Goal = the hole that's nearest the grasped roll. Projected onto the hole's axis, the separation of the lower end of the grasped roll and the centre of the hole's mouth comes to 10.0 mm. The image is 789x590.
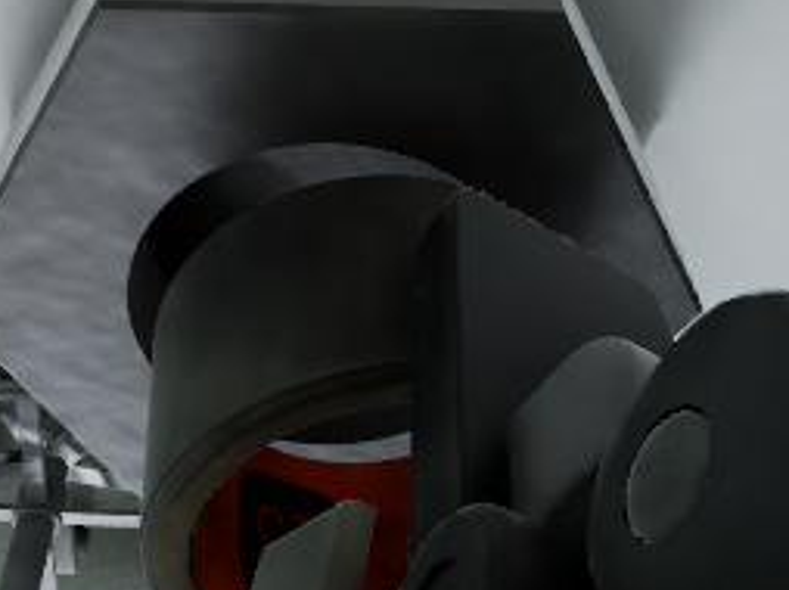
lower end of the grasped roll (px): (370, 346)
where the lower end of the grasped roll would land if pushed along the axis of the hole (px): (368, 286)
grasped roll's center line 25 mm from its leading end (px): (399, 538)
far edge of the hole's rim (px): (333, 444)
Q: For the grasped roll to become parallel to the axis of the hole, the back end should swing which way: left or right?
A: left
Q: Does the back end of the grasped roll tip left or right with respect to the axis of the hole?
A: right
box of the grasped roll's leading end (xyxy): [153, 171, 579, 486]
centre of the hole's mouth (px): (329, 310)
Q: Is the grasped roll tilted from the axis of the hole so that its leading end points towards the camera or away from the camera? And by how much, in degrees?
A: away, 0.1 degrees
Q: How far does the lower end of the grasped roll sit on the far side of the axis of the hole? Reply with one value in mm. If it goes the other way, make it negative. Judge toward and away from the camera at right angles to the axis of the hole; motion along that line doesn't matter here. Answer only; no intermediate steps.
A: -3.7
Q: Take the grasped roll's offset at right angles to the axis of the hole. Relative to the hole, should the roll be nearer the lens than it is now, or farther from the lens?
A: Farther
